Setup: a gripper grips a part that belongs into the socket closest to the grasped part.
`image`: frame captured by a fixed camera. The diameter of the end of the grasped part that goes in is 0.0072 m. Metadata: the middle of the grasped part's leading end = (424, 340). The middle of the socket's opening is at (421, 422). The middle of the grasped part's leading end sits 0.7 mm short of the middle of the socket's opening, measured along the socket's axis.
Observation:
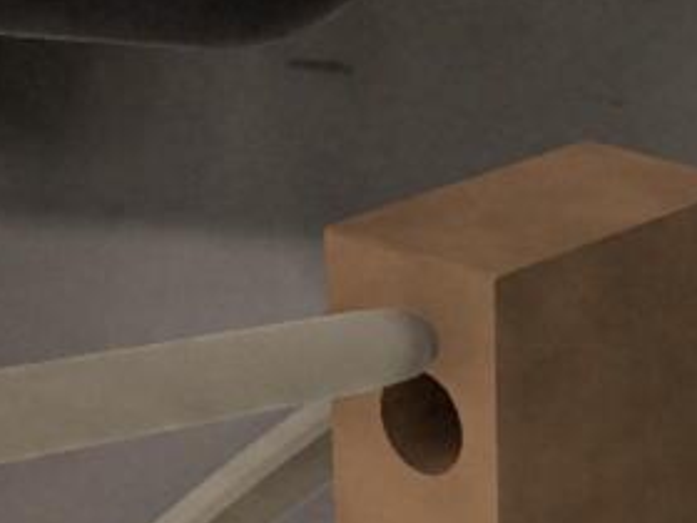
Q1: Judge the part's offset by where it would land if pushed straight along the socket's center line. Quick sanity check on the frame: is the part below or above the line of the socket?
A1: Above
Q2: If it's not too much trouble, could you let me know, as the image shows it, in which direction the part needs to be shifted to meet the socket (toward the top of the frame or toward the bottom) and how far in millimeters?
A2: Toward the bottom of the frame, 6.9 mm
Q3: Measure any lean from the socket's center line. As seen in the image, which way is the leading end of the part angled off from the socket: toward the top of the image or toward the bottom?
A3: bottom
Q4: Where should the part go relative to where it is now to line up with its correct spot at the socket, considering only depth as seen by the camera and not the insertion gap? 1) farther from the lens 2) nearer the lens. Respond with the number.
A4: 1
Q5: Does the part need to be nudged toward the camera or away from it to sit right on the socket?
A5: Away from it
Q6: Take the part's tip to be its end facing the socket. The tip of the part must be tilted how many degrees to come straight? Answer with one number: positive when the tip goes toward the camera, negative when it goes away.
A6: +8°
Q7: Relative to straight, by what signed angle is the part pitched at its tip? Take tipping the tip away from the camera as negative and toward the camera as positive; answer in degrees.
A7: -8°
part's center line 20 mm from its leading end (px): (274, 366)
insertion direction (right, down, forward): [0.60, -0.30, 0.74]
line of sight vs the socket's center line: 48 deg
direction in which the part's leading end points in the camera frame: [0.55, -0.15, 0.82]
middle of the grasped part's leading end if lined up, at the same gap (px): (415, 424)
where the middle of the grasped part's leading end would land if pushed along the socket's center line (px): (430, 337)
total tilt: 10 deg
